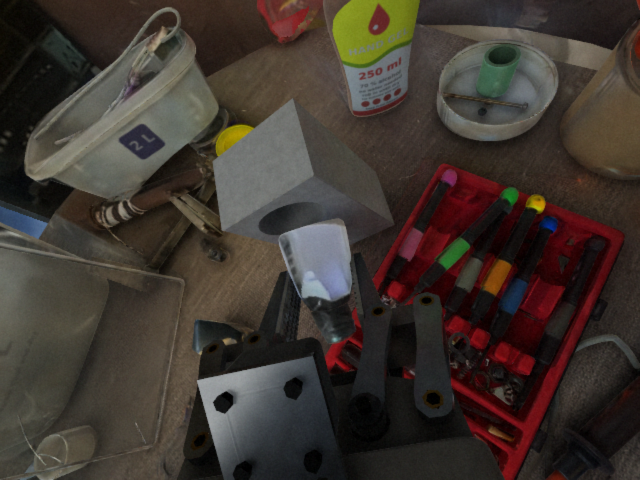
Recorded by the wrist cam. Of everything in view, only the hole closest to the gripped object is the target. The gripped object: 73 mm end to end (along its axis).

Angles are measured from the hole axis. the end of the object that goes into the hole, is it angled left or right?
left
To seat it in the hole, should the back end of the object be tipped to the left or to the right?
left
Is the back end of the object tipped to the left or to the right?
right
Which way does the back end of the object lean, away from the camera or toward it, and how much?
Away from the camera, 19.4 degrees.
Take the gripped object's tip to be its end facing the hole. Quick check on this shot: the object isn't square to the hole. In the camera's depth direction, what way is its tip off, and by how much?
Toward the camera, 19.4°
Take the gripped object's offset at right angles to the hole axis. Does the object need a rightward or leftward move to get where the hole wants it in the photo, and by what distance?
Leftward, 10 mm
